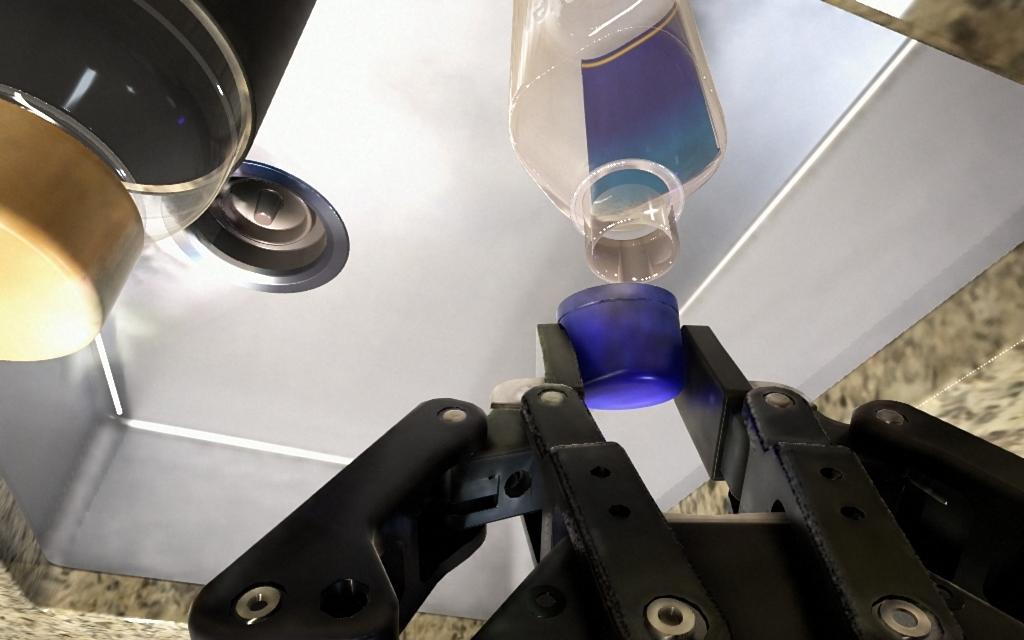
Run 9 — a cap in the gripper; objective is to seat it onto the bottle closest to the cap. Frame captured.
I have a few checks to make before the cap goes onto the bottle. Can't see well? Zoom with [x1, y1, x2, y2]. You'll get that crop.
[470, 170, 740, 440]
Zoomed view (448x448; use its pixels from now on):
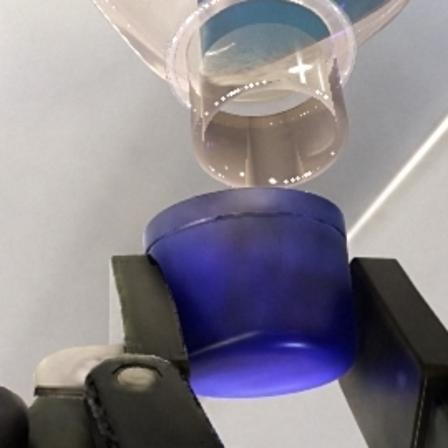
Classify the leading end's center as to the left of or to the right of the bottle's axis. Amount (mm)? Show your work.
Leading end at (242, 229), bottle at (270, 138)
Gap along the axis ≈ 18.1 mm
Pushed straight on, it lands at (234, 145)
Its miss has a component of 36.6 px left
Scale that way ≈ 6.2 px/mm
Offset = 36.6 / 6.2 = 5.9 mm
=> 5.9 mm left
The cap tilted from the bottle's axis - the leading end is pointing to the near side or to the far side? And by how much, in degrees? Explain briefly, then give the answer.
Leading end at (242, 229)
20 mm back along its center line: (253, 354)
If it were straight, that would be at (252, 336)
The difference has a component of 22.5 px to the far side
At about 3.91 px/mm, that's 22.5 / 3.91 = 5.8 mm
Its tail end leans asin(5.8 / 20) = 17° that way, so its leading end points to the near side
=> 17° to the near side
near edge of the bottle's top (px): (264, 80)
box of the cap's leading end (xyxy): [142, 185, 343, 266]
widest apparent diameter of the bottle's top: 156 px
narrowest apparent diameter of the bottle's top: 109 px
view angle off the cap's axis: 67°
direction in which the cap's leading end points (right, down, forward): [-0.02, -0.92, 0.39]
